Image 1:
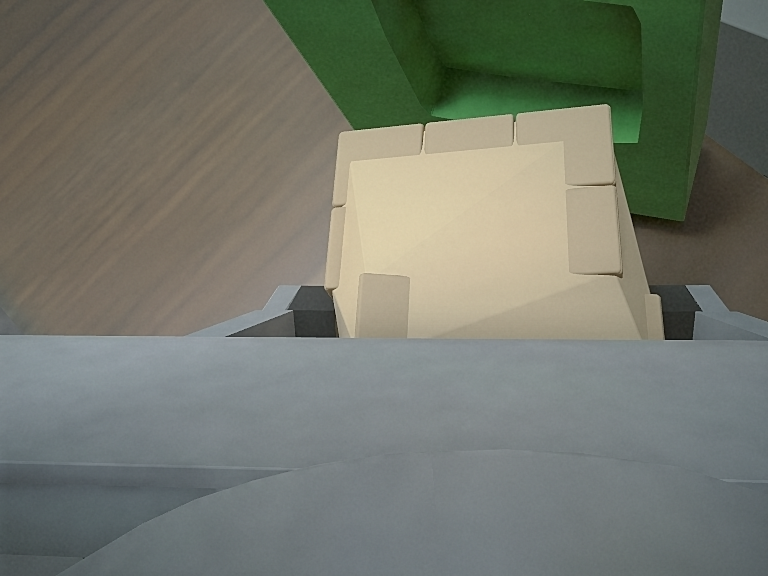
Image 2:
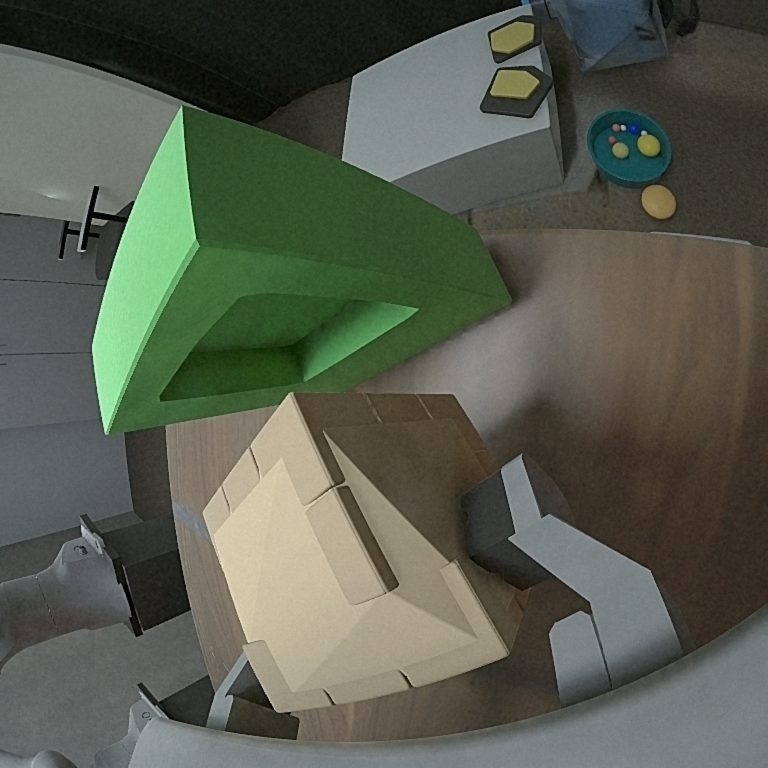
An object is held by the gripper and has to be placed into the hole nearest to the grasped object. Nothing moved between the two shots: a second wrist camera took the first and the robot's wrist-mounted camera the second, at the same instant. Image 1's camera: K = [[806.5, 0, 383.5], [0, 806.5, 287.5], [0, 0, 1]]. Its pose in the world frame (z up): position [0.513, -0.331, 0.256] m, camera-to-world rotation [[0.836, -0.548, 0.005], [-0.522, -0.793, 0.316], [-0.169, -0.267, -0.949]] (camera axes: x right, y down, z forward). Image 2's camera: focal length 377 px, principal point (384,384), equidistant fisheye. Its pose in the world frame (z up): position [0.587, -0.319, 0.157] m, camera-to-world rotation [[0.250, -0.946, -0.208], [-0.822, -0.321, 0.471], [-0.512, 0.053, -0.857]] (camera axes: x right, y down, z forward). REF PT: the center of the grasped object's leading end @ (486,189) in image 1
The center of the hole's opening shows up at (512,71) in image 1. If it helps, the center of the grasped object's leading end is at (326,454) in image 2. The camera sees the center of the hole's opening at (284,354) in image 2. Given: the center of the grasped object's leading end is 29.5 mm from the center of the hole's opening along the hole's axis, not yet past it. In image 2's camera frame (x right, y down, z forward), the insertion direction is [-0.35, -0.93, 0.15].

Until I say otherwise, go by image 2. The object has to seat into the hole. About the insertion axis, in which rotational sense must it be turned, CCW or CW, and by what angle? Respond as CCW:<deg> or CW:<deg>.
CCW:2
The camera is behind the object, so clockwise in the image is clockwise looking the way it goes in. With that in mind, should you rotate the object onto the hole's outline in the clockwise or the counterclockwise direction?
Rotate it in the counterclockwise direction.
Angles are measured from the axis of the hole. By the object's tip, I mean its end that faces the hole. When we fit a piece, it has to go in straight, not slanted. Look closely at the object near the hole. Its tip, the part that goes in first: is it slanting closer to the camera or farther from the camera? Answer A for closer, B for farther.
B
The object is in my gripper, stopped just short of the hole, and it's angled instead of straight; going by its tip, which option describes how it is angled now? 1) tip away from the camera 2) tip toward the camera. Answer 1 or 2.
1
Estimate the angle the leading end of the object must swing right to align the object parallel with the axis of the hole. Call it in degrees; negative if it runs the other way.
5
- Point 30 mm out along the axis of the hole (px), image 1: (478,186)
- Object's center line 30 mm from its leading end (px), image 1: (486,309)
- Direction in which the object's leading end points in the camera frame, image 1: [0.06, -0.91, 0.42]
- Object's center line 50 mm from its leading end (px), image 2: (416,628)
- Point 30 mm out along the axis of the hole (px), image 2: (318,459)
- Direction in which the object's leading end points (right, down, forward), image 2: [-0.45, -0.79, 0.42]
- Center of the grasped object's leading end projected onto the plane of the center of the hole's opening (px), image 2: (292,351)
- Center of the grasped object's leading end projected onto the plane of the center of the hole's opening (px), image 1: (519,76)
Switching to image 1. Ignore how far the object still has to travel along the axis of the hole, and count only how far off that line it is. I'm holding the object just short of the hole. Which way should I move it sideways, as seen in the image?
Left.
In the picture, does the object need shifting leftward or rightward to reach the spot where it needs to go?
It needs shifting leftward.
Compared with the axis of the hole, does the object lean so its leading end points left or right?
Left
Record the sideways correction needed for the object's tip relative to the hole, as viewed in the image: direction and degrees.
Right, 14°
